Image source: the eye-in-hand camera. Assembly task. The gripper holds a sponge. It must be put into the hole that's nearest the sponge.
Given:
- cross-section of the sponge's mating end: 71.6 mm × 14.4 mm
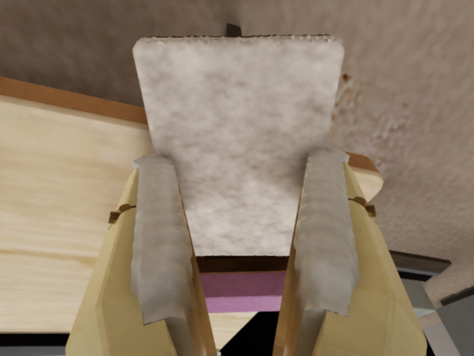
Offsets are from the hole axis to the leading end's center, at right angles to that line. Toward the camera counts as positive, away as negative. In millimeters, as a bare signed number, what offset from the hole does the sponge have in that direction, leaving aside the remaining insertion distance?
-2.9
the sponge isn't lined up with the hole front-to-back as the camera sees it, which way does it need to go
forward, toward the camera
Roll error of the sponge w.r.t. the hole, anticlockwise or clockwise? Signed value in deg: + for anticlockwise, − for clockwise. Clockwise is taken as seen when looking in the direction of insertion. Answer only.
-1
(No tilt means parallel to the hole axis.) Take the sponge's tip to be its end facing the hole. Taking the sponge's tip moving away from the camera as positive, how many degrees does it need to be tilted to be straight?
12°
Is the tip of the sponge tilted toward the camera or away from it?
toward
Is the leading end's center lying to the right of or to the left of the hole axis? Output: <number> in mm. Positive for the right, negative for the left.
+5.9
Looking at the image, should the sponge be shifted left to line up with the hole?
Yes
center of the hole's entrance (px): [231, 258]
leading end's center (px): [240, 248]
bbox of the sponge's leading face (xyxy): [178, 239, 303, 258]
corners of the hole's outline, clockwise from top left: [169, 247], [292, 243], [297, 270], [164, 274]
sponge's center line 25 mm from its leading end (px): [240, 215]
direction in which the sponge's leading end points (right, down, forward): [0.02, 0.84, 0.54]
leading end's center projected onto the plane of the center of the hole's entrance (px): [240, 252]
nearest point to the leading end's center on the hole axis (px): [230, 254]
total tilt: 12°
